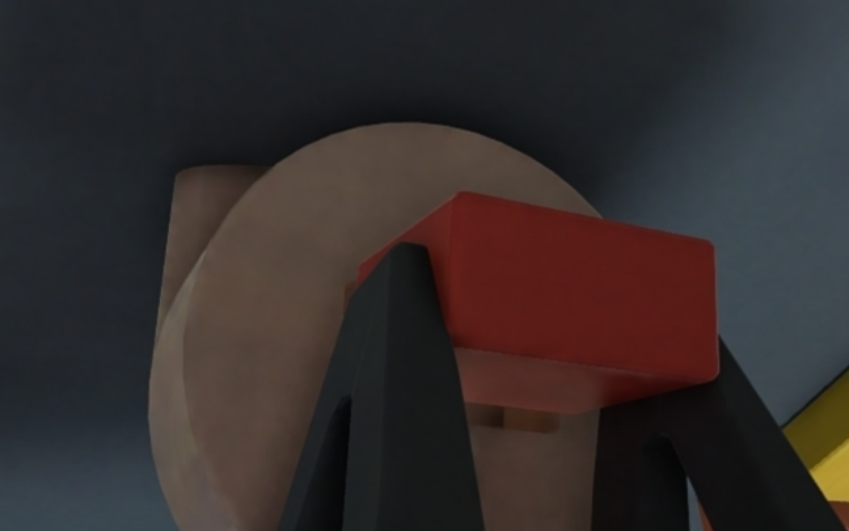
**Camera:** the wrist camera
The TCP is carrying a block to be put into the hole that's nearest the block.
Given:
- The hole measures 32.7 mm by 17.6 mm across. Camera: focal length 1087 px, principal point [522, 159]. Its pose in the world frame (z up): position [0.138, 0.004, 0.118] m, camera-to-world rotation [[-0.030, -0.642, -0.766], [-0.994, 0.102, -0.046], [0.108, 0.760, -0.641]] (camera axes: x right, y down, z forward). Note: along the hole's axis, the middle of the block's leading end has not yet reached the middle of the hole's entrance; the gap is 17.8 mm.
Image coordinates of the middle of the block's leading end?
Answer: [469, 340]
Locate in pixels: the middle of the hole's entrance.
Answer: [454, 358]
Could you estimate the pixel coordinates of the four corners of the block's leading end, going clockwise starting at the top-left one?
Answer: [356, 260], [579, 297], [577, 416], [343, 389]
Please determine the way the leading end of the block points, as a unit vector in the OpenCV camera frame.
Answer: [-0.45, 0.31, 0.84]
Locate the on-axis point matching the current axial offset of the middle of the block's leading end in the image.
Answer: [512, 320]
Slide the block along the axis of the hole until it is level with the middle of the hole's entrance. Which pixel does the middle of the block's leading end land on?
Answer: [414, 377]
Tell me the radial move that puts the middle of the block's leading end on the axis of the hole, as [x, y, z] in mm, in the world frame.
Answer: [-1.9, -5.4, -3.3]
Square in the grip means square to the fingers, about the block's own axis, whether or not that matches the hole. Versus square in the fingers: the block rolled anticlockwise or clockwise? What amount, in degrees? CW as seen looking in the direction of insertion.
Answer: 0°
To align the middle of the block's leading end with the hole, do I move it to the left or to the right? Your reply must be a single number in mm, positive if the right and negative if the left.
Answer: 5.7
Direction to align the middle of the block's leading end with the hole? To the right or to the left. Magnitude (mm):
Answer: 5.7 mm right
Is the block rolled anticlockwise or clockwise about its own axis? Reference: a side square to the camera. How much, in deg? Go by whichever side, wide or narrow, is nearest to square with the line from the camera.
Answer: 28° clockwise
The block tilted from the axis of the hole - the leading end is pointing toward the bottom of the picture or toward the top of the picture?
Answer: up
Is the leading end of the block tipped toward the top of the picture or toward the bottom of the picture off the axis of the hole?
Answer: up
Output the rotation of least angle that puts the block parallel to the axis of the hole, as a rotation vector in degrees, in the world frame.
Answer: [3, 5, 0]
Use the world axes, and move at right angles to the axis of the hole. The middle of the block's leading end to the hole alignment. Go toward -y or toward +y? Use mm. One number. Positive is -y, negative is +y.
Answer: 5.4
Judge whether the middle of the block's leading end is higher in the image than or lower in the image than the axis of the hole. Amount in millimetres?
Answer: 3.4 mm lower
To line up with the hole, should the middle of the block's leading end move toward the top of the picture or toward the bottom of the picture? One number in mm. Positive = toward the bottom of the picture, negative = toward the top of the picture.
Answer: -3.4
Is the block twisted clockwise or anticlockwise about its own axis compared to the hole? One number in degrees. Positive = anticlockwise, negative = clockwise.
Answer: 1
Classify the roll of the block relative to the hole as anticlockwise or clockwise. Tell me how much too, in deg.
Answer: 1° anticlockwise
